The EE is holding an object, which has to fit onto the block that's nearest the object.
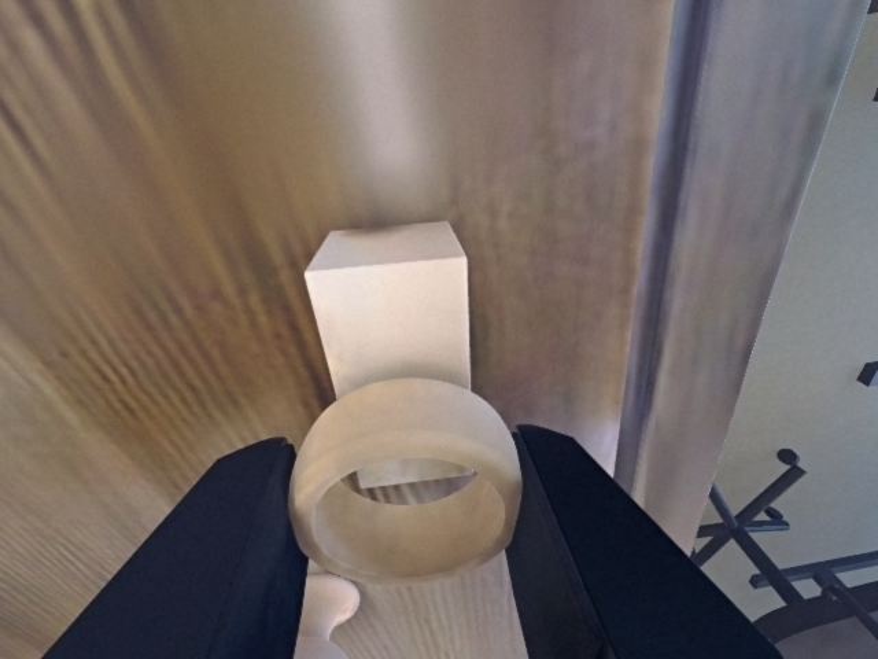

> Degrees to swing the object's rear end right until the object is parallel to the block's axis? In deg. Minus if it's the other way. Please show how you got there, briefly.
Leading end at (409, 454)
10 mm back along its center line: (410, 497)
If it were straight, that would be at (411, 497)
The difference has a component of 1.0 px left
At about 5.49 px/mm, that's 1.0 / 5.49 = 0.2 mm
Its rear end leans asin(0.2 / 10) = 1° that way, so its leading end points right
So: +1

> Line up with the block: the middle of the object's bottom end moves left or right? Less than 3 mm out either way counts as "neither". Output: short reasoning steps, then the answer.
Leading end at (409, 454), block at (404, 393)
Gap along the axis ≈ 9.8 mm
Pushed straight on, it lands at (408, 421)
Its miss has a component of 2.9 px right
Scale that way ≈ 4.46 px/mm
Offset = 2.9 / 4.46 = 0.7 mm
So: neither

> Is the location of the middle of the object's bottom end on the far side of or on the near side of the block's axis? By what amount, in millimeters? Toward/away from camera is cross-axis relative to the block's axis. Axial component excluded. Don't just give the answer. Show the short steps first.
Leading end at (409, 454), block at (404, 393)
Gap along the axis ≈ 9.8 mm
Pushed straight on, it lands at (408, 421)
Its miss has a component of 27.3 px to the far side
Scale that way ≈ 3.41 px/mm
Offset = 27.3 / 3.41 = 8.0 mm
So: Far side, 8.0 mm
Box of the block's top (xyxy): [302, 256, 473, 490]
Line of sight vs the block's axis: 39 degrees
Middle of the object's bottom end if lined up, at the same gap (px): (405, 425)
